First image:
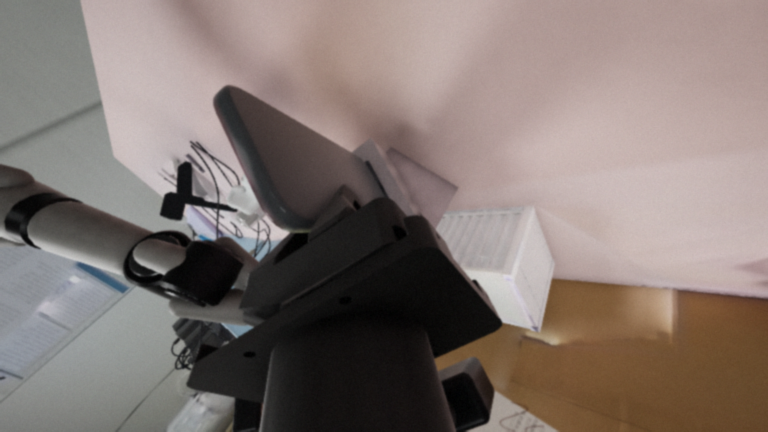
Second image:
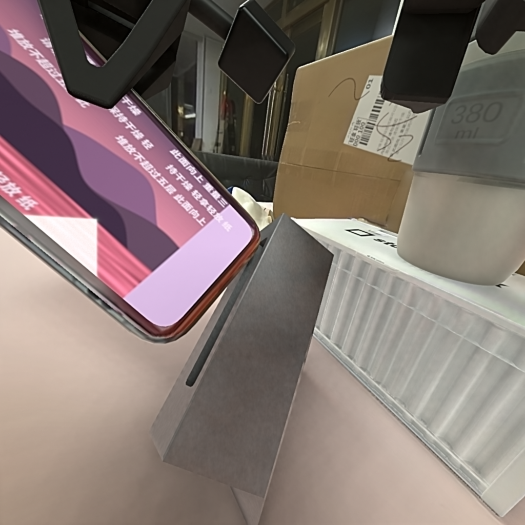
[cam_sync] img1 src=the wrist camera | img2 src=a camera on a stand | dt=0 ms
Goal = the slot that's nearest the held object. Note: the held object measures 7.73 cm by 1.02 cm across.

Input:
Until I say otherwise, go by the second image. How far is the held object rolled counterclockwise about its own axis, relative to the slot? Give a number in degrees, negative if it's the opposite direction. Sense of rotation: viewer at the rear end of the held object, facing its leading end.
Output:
-1
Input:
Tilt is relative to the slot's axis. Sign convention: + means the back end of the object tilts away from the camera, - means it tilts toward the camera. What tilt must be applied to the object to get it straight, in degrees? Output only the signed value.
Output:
-3
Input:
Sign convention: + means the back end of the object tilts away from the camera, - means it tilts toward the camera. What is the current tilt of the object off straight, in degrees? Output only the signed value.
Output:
+3
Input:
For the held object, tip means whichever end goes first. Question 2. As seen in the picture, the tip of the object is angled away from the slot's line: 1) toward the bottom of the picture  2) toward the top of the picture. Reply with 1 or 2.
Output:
1
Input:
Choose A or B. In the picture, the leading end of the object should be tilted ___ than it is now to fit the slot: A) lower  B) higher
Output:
B
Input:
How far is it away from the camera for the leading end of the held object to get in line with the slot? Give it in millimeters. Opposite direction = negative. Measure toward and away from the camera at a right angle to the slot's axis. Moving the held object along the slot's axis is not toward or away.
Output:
-0.5
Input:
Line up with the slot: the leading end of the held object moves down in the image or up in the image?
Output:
Down
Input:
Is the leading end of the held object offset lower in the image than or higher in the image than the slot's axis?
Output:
Higher
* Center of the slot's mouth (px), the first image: [379, 192]
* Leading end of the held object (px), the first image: [377, 192]
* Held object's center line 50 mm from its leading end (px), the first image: [357, 186]
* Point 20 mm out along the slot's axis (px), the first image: [370, 186]
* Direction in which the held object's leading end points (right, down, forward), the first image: [0.32, 0.03, 0.95]
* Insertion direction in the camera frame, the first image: [0.40, 0.19, 0.90]
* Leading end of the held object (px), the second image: [224, 287]
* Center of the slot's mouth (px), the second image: [232, 299]
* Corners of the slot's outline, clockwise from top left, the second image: [257, 243], [268, 235], [192, 387], [184, 384]
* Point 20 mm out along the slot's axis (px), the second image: [196, 276]
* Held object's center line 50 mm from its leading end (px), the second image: [141, 208]
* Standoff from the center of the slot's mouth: 6.2 mm
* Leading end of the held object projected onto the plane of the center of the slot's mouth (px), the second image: [235, 294]
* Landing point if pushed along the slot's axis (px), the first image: [380, 194]
